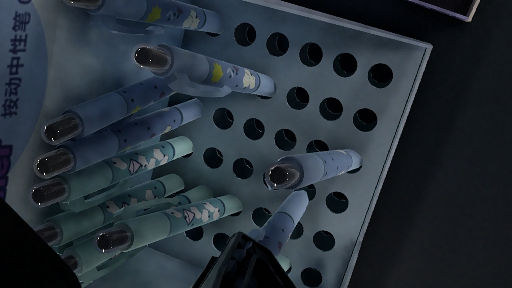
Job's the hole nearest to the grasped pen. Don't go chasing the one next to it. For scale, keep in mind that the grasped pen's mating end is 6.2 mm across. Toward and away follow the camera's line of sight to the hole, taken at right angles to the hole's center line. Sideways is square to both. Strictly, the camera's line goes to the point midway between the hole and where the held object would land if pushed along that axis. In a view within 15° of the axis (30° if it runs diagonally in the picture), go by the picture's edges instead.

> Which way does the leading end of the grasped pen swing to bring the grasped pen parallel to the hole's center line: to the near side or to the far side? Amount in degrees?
Near side, 3°
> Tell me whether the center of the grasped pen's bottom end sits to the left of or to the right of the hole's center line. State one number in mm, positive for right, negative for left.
0
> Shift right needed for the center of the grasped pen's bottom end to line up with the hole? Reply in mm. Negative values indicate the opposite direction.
0
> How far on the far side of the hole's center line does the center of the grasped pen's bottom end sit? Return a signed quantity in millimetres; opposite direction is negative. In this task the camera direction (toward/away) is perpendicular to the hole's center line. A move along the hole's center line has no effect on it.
0
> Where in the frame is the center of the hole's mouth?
(304, 191)
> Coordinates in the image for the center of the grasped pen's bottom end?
(304, 192)
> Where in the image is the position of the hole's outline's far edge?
(299, 200)
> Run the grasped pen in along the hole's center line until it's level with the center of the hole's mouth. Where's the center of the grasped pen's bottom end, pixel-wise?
(305, 190)
